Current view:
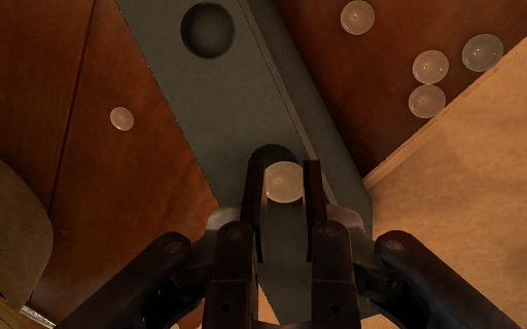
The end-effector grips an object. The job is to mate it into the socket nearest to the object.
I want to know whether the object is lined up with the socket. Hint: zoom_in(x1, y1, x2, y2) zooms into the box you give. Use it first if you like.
zoom_in(210, 90, 360, 240)
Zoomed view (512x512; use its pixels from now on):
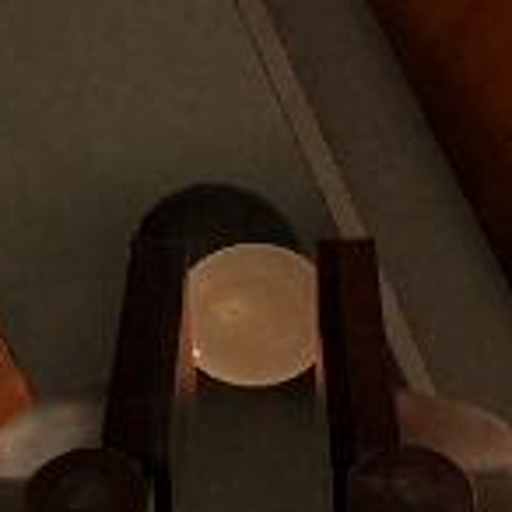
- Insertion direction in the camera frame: [0.12, -0.26, 0.96]
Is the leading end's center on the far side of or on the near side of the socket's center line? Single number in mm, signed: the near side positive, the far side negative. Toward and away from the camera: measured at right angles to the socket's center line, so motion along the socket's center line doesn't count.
0.0
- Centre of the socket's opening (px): [213, 268]
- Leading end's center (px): [254, 295]
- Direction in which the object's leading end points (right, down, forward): [0.06, -0.59, 0.81]
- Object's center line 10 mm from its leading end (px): [252, 347]
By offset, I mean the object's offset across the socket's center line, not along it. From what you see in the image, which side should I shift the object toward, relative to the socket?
The left
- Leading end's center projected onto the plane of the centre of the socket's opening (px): [257, 283]
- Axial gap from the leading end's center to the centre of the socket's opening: 5.3 mm
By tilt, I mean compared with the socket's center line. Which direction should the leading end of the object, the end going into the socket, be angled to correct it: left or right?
right
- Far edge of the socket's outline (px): [187, 348]
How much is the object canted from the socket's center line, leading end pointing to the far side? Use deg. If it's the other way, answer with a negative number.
-19
